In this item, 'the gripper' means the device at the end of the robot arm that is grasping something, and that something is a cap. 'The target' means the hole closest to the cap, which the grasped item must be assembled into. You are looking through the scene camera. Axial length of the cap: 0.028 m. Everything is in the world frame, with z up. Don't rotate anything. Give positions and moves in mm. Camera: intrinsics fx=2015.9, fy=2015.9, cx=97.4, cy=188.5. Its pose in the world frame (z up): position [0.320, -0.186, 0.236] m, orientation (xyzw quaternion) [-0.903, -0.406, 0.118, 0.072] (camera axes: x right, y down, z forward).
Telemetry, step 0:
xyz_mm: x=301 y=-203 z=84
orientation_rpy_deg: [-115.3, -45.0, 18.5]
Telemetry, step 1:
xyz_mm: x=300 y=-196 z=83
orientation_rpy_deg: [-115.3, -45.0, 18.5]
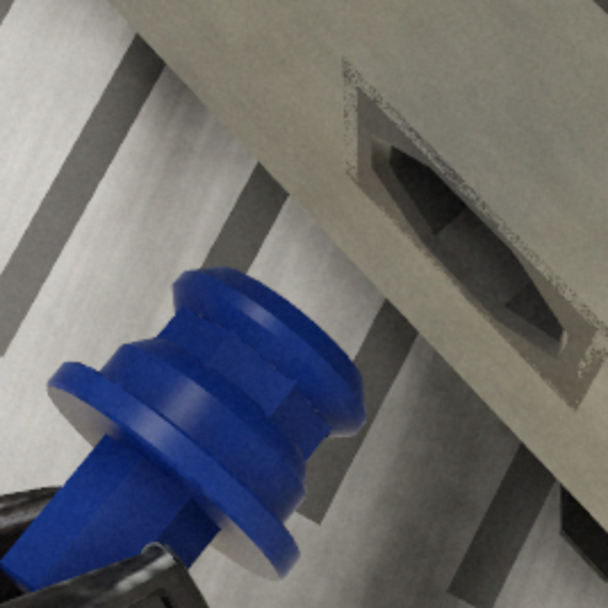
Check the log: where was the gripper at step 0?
x=301 y=-203 z=84

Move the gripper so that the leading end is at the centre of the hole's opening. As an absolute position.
x=305 y=-182 z=85
